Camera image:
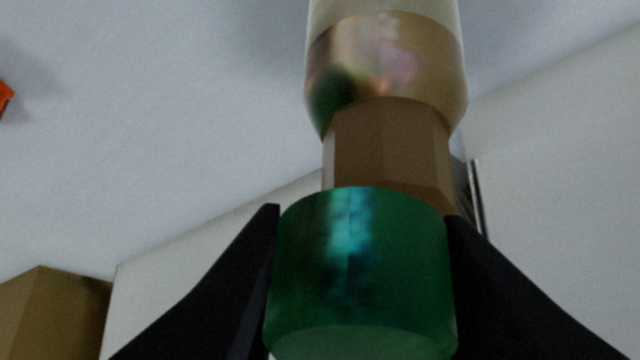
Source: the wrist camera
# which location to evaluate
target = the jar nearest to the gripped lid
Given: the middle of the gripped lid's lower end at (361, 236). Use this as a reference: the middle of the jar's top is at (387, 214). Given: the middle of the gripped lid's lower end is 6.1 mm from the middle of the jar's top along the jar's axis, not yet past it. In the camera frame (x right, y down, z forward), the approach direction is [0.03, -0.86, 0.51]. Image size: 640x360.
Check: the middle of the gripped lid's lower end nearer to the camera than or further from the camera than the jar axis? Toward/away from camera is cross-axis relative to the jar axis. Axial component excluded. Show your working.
Leading end at (361, 236), jar at (387, 214)
Gap along the axis ≈ 6.1 mm
Pushed straight on, it lands at (360, 207)
Its miss has a component of 7.1 px nearer to the camera
Scale that way ≈ 2.33 px/mm
Offset = 7.1 / 2.33 = 3.0 mm
Final answer: Nearer

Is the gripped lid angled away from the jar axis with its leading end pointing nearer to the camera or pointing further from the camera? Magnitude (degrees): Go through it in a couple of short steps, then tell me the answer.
Leading end at (361, 236)
20 mm back along its center line: (361, 340)
If it were straight, that would be at (362, 344)
The difference has a component of 3.5 px nearer to the camera
At about 1.44 px/mm, that's 3.5 / 1.44 = 2.4 mm
Its tail end leans asin(2.4 / 20) = 7° that way, so its leading end points further from the camera
Final answer: 7° further

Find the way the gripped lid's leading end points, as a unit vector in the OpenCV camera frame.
[0.05, -0.79, 0.61]
